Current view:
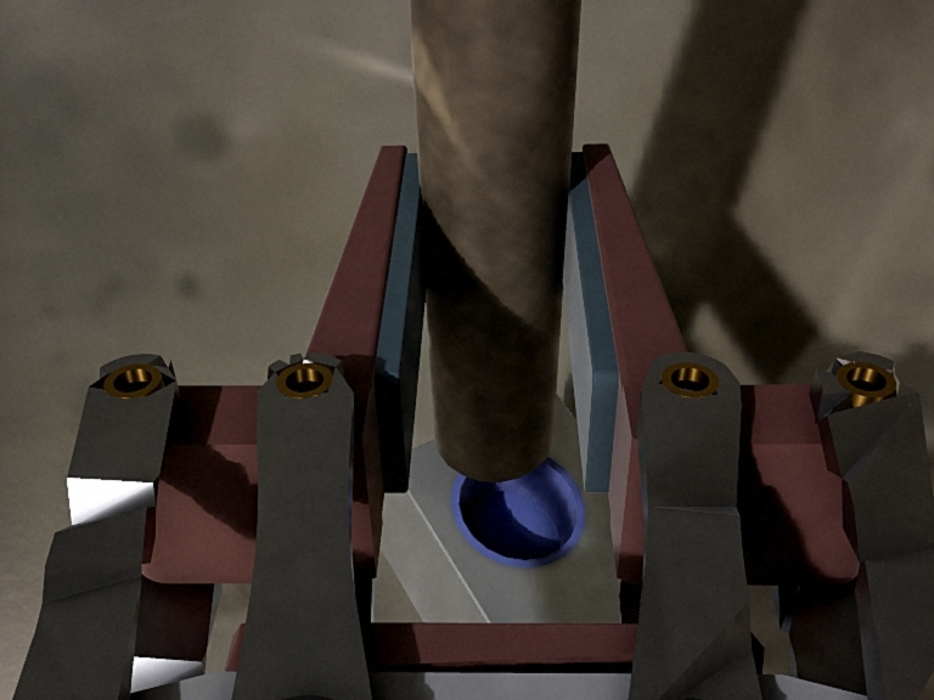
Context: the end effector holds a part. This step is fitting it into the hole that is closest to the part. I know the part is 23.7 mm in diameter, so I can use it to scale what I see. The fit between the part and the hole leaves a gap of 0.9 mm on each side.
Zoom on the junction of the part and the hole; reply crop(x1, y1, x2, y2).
crop(230, 110, 800, 680)
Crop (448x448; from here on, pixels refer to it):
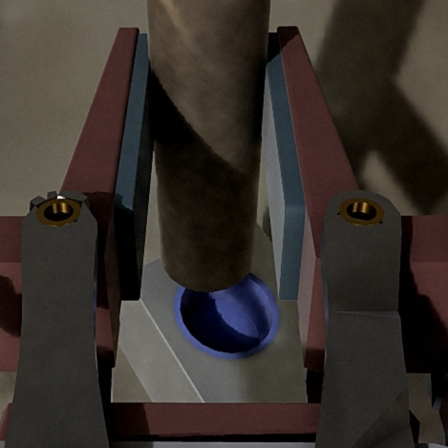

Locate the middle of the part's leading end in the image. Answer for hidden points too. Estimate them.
(207, 258)

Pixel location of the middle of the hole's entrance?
(226, 310)

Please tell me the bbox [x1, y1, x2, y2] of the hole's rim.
[180, 270, 272, 352]

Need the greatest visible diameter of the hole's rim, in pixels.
94 px

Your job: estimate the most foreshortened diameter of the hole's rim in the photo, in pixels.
80 px

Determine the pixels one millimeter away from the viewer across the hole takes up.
3.1

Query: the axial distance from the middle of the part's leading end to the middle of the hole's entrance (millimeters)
17.9 mm

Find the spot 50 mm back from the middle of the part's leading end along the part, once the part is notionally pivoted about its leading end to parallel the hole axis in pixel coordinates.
(249, 126)

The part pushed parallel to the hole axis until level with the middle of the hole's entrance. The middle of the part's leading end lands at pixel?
(196, 294)

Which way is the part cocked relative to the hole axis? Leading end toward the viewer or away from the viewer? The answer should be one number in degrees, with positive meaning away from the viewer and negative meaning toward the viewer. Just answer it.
-1

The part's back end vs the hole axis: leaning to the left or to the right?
Left

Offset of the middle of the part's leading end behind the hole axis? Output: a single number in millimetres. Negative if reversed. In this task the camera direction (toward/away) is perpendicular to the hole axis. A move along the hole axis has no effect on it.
+1.5

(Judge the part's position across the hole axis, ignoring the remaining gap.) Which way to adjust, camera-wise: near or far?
Near.

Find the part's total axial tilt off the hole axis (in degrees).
11°
